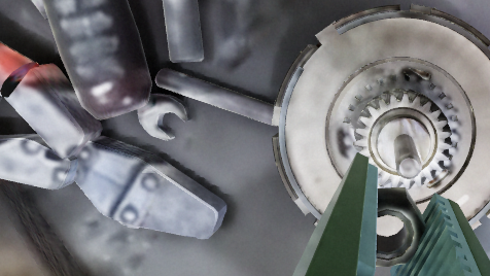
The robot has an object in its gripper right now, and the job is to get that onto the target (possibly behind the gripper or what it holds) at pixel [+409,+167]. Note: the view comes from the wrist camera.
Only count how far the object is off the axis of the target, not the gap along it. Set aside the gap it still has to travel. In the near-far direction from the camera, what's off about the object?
It's too far from the camera.

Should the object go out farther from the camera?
No

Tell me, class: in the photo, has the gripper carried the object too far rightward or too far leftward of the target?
It has carried it too far leftward.

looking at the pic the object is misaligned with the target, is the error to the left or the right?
to the left

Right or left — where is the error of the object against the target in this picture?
Left
